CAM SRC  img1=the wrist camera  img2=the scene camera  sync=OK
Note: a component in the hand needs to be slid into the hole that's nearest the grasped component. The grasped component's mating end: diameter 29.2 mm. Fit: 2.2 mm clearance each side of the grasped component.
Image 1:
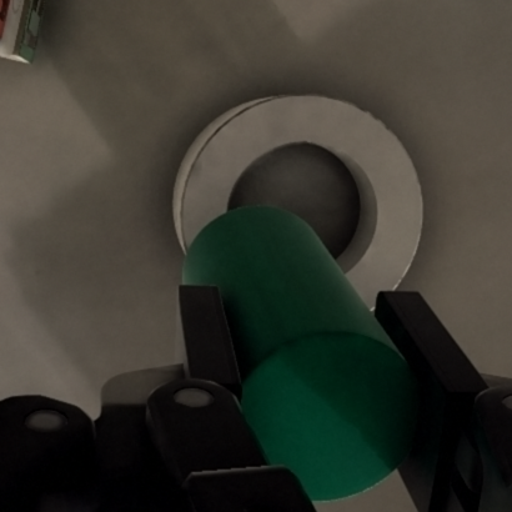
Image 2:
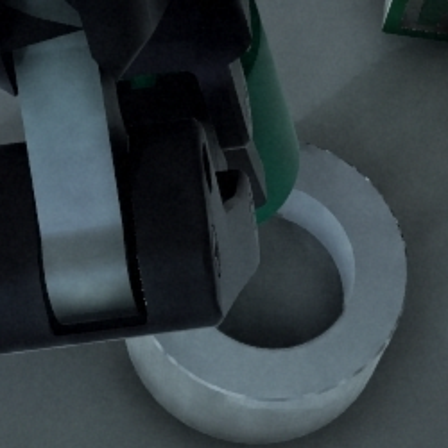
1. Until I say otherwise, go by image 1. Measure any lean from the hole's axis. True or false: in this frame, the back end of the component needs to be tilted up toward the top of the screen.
True
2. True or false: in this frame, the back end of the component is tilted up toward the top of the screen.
False
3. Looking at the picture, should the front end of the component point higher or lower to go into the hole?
lower
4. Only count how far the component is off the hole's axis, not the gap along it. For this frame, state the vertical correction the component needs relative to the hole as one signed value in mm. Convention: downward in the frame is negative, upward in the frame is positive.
+9.2 mm
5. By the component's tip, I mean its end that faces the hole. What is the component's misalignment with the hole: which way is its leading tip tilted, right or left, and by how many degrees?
Left, 2.0 degrees
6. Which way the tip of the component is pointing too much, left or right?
It points too much to the left.
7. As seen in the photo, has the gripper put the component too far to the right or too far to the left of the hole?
It has put it too far to the left.
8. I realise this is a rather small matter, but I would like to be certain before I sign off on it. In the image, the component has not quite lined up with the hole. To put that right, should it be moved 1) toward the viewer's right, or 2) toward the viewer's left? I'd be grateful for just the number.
1
